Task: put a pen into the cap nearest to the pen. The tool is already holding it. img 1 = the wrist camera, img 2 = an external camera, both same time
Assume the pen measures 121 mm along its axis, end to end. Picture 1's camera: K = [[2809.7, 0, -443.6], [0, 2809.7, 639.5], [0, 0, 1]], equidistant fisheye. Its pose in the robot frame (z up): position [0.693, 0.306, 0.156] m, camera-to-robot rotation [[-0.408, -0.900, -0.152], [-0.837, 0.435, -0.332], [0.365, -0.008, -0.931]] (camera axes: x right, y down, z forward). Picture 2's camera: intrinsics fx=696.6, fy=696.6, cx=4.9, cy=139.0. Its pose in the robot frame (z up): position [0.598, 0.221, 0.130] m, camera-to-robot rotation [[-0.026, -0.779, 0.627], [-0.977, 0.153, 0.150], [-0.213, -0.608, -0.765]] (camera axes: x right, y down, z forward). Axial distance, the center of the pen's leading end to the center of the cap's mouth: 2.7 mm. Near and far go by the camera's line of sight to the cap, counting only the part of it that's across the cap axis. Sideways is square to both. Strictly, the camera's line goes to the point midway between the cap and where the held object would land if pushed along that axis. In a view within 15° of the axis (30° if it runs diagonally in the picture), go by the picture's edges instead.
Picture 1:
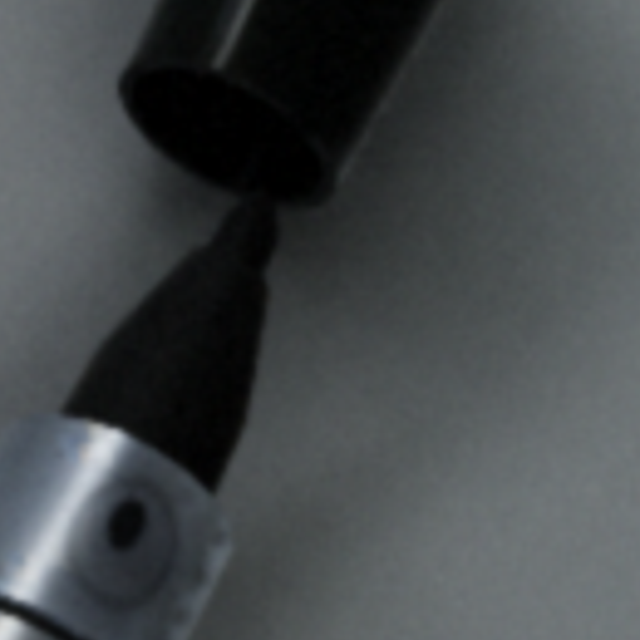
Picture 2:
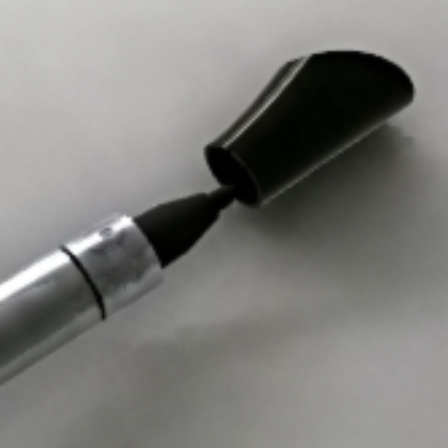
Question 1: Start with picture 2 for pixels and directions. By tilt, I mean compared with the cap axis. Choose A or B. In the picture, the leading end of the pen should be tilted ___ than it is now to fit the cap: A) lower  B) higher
B

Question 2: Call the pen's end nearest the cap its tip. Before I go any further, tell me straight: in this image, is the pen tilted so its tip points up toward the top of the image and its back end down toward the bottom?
No

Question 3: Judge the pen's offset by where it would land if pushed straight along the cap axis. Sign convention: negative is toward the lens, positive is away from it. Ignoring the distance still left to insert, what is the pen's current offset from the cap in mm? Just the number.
-3

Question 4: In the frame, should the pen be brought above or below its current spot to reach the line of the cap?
Above

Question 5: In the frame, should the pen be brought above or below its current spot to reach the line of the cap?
Above

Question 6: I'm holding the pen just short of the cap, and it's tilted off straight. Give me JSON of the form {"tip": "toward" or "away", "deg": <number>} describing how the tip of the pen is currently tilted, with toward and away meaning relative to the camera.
{"tip": "away", "deg": 5}

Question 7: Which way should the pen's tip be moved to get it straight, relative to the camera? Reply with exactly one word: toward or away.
toward
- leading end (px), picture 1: [266, 196]
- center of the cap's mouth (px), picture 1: [227, 134]
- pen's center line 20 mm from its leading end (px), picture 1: [140, 445]
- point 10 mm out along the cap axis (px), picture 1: [159, 259]
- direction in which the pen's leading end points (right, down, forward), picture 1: [0.49, -0.82, 0.31]
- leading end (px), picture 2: [236, 189]
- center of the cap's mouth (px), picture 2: [232, 175]
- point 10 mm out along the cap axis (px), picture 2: [194, 204]
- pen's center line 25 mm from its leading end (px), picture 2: [131, 253]
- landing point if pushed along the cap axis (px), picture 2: [246, 181]
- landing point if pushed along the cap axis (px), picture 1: [283, 163]
